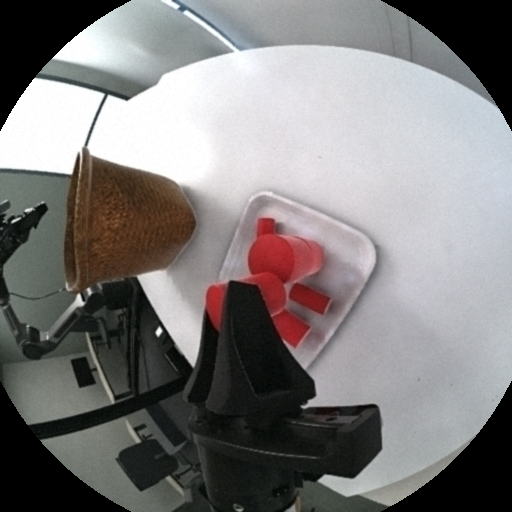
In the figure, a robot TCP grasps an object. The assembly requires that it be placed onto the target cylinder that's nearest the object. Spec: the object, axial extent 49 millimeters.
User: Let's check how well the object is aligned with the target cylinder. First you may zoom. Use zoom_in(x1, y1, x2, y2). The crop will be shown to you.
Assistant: zoom_in(180, 190, 350, 360)
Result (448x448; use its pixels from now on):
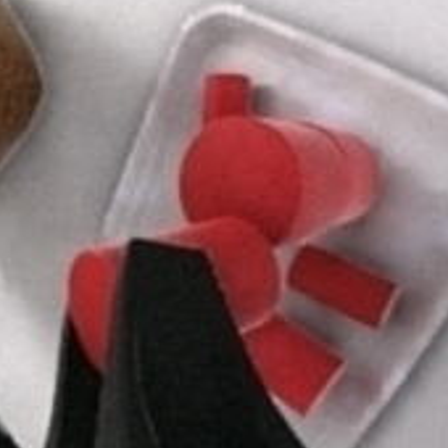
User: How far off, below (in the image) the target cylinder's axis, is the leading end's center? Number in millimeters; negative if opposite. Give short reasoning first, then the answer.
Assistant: Leading end at (237, 272), target cylinder at (235, 186)
Gap along the axis ≈ 5.4 mm
Pushed straight on, it lands at (246, 269)
Its miss has a component of 83.4 px down in the image
Scale that way ≈ 3.17 px/mm
Offset = 83.4 / 3.17 = 26.3 mm
Final answer: 26.3
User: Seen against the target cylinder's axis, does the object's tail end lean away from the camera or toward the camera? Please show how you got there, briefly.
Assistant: If it were straight, the object would be seen about 32° from end-on
It's seen about 47° from end-on
Its tail end leans 47 - 32 = 15° away from the camera, so its leading end points toward the camera
Final answer: away
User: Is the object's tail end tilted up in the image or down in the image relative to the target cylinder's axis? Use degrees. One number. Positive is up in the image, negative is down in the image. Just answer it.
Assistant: -3
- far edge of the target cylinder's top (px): (178, 200)
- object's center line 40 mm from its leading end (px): (130, 309)
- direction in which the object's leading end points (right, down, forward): [0.74, -0.12, 0.67]
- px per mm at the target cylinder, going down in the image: 3.2
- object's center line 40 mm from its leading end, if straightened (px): (155, 299)
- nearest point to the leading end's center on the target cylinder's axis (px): (226, 187)
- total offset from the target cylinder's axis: 26.4 mm
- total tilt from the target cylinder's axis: 15°
